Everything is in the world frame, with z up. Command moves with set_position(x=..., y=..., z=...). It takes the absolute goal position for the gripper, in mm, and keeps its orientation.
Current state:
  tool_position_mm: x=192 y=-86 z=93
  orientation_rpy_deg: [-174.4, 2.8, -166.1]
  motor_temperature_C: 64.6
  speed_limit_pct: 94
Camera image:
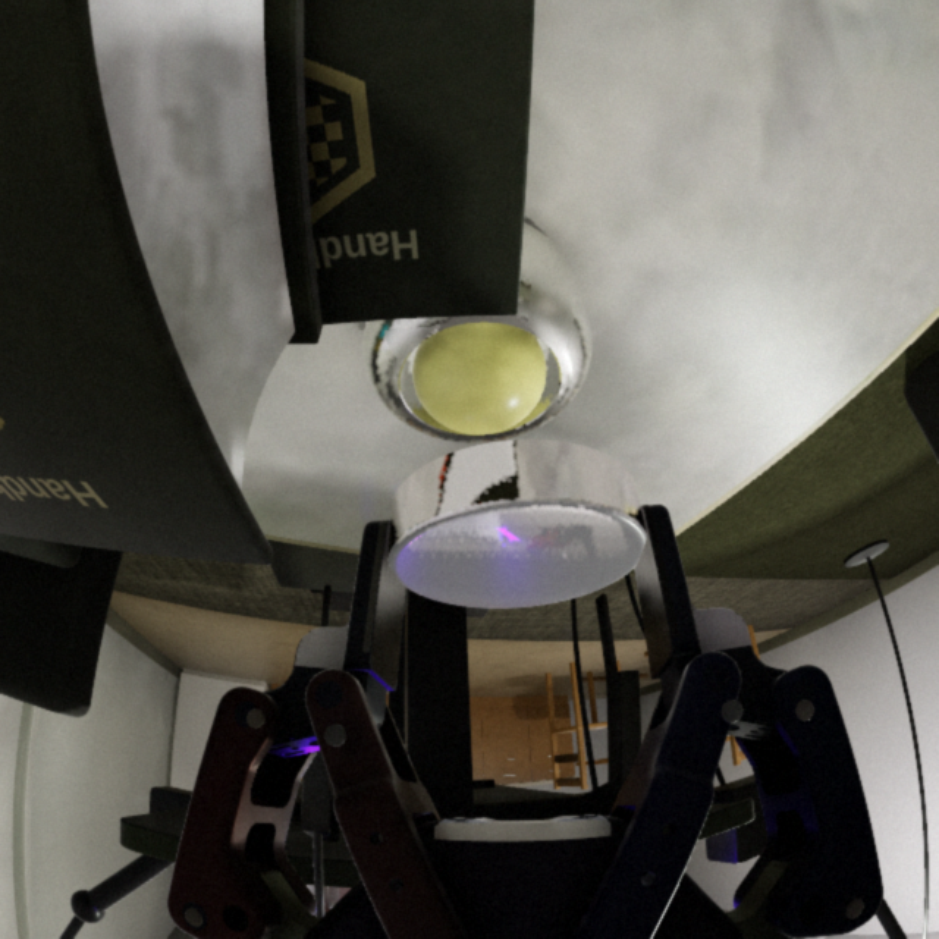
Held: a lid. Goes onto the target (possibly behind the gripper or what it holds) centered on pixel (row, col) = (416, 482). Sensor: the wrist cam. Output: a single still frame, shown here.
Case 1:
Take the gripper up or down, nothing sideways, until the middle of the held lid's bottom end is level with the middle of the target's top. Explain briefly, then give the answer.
Now at x=192 y=-86 z=93
Move by x=0 y=0 z=-32
x: 192 + 0 = 192
y: -86 + 0 = -86
z: 93 - 32 = 61
Answer: set_position(x=192, y=-86, z=61)
